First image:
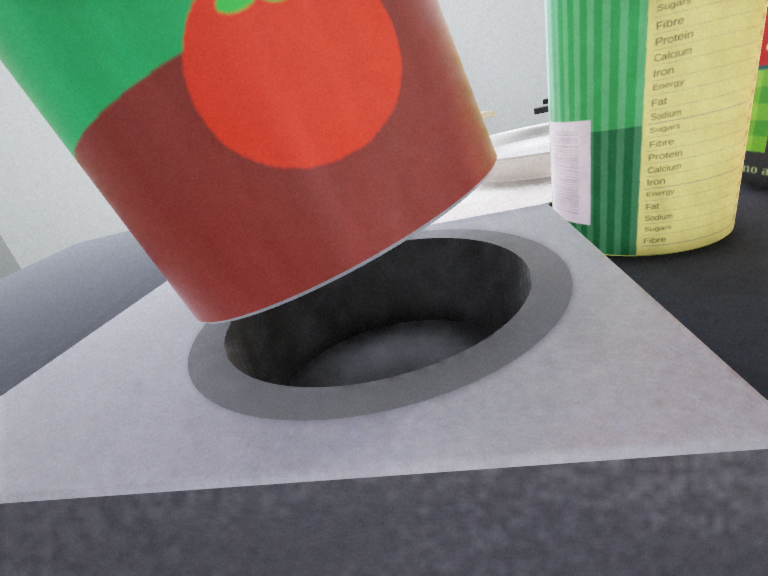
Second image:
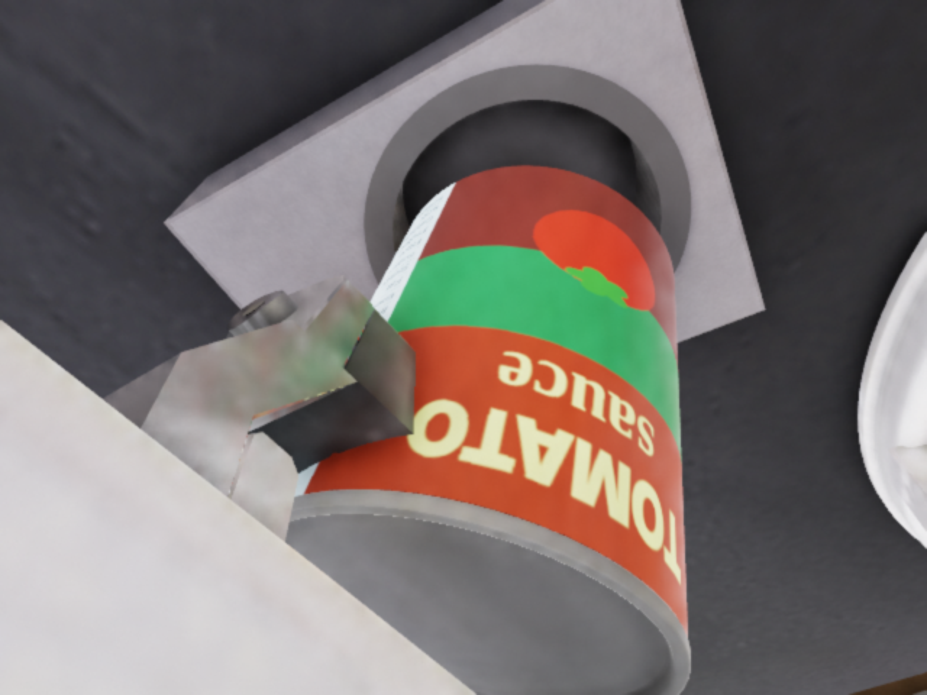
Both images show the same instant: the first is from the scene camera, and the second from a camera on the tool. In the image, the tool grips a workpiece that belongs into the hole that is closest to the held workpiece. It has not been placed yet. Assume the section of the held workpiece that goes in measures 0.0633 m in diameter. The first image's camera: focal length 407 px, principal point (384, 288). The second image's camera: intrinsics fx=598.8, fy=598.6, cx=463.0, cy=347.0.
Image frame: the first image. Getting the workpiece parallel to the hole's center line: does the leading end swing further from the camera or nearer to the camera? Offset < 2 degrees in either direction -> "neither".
further
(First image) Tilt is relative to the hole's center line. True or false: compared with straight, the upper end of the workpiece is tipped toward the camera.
False
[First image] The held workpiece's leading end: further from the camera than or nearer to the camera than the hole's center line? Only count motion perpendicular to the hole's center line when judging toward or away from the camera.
nearer
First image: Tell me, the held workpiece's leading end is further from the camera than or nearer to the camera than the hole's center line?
nearer
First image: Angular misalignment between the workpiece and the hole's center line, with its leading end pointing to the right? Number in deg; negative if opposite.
14
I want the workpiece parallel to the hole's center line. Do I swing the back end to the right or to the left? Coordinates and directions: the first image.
right
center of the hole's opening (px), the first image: (374, 290)
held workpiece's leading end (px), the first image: (343, 228)
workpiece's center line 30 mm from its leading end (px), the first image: (259, 77)
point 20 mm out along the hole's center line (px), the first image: (352, 204)
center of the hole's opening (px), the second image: (525, 239)
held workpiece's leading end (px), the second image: (531, 291)
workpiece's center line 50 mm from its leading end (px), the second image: (490, 463)
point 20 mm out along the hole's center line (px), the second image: (532, 279)
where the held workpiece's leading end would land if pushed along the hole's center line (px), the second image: (526, 257)
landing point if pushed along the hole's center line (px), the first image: (362, 301)
